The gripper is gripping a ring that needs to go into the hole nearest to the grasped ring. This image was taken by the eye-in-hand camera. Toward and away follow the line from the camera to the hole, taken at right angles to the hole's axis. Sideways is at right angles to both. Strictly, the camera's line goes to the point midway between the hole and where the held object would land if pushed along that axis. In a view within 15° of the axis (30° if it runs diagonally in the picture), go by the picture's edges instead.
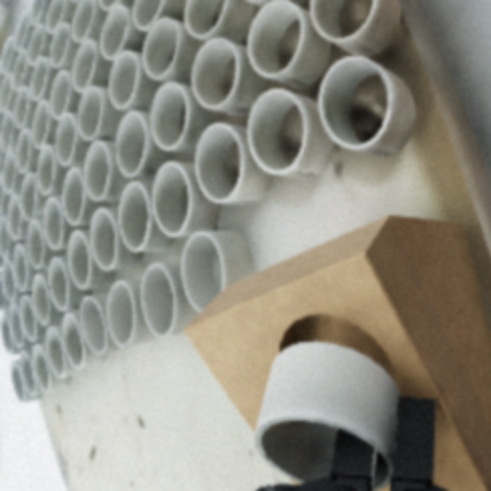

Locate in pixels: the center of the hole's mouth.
(338, 379)

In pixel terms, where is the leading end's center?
(337, 390)

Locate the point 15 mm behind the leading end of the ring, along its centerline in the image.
(327, 448)

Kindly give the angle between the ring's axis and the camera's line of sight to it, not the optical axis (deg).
56°

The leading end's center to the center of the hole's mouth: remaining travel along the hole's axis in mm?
5.5 mm

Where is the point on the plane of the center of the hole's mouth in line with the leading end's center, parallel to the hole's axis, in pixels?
(343, 376)

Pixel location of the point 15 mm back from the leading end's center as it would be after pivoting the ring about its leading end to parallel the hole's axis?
(317, 434)

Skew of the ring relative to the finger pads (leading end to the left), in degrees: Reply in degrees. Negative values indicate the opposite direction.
0

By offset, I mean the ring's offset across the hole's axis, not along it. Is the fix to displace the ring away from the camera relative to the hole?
Yes

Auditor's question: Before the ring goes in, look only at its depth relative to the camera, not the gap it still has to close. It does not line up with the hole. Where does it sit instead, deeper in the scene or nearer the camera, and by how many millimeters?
Nearer the camera, 1.7 mm

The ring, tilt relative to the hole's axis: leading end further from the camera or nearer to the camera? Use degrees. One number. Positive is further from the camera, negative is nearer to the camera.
-14

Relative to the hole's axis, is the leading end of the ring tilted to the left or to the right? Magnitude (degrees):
left, 13°

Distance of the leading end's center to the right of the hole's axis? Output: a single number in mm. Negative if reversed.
0.7
